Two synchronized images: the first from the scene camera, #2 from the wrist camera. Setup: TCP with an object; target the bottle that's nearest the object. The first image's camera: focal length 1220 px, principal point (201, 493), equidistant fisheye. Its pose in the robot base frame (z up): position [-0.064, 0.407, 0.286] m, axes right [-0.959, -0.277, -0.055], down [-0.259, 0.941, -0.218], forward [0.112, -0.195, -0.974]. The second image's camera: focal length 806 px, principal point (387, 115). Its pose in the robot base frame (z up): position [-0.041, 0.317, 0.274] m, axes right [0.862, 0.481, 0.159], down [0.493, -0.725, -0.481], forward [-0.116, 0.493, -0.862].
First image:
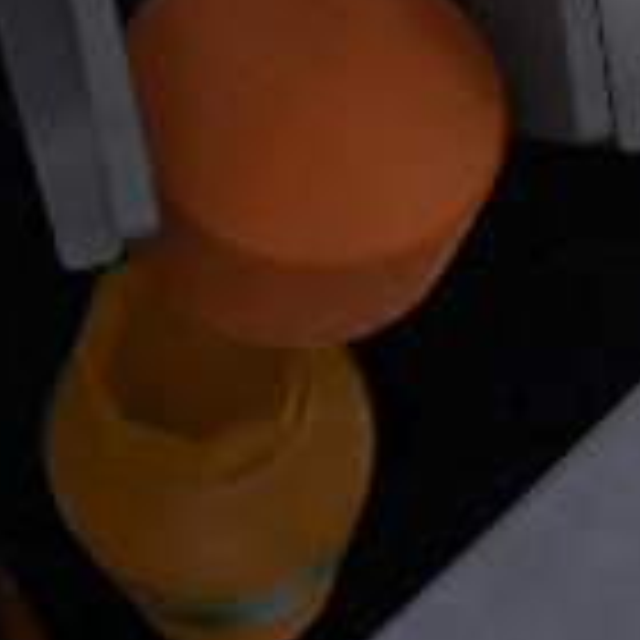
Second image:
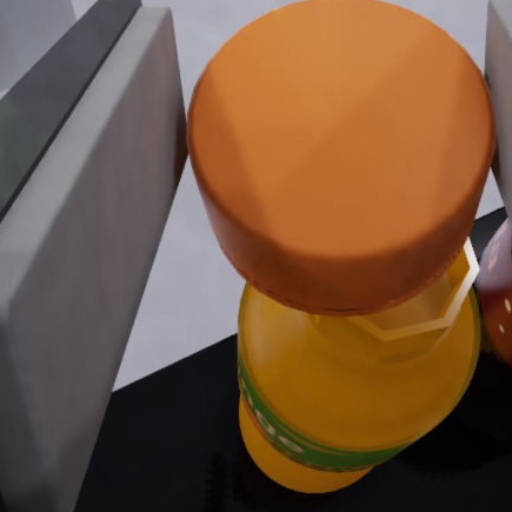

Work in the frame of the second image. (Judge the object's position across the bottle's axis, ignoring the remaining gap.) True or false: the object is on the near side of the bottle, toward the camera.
True
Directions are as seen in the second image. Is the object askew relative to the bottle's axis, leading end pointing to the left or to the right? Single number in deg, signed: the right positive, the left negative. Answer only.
7
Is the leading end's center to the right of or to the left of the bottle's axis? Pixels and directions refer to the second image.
left
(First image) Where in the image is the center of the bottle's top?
(191, 340)
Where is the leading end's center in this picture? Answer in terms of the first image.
(287, 184)
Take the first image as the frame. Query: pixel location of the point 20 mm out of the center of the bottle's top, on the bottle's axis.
(178, 271)
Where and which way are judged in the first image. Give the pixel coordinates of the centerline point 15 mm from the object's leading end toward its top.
(310, 100)
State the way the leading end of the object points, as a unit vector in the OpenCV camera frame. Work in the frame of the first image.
[-0.06, 0.22, 0.97]
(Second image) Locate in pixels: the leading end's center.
(343, 186)
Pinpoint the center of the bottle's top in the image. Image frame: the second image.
(395, 254)
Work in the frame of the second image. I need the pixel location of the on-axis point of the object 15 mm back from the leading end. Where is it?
(342, 124)
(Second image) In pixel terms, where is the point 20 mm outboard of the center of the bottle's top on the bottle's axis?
(420, 205)
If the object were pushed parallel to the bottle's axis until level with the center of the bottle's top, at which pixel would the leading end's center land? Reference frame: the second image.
(321, 263)
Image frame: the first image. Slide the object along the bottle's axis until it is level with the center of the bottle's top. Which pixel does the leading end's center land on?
(284, 301)
